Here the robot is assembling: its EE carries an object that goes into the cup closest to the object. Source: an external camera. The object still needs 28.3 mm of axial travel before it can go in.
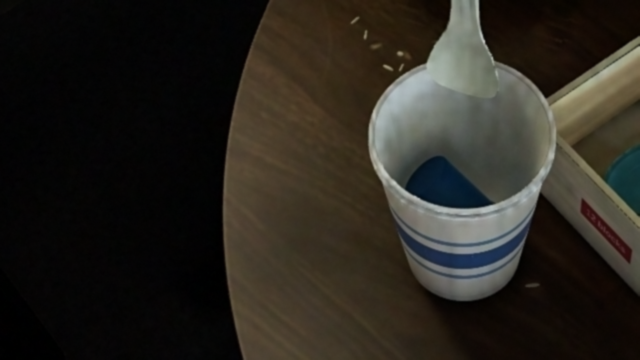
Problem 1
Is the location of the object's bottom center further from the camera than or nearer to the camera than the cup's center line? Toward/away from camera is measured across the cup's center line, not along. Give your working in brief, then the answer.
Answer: Bottom at (466, 93), cup at (461, 133)
Gap along the axis ≈ 28.3 mm
Pushed straight in, it lands at (467, 126)
Its miss has a component of 6.0 px further from the camera
Scale that way ≈ 1.78 px/mm
Offset = 6.0 / 1.78 = 3.4 mm
Answer: Further

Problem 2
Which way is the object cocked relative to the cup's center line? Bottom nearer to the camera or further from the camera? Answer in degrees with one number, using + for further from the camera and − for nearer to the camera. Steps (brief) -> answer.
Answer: Bottom at (466, 93)
50 mm back along its center line: (465, 27)
If it were straight, that would be at (465, 27)
The difference has a component of 0.4 px further from the camera
At about 1.87 px/mm, that's 0.4 / 1.87 = 0.2 mm
Its top leans asin(0.2 / 50) = 0° that way
Answer: 0

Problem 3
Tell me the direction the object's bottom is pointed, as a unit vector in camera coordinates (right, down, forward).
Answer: [0.09, 0.52, 0.85]

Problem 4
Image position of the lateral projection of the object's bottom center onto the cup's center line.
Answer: (461, 99)
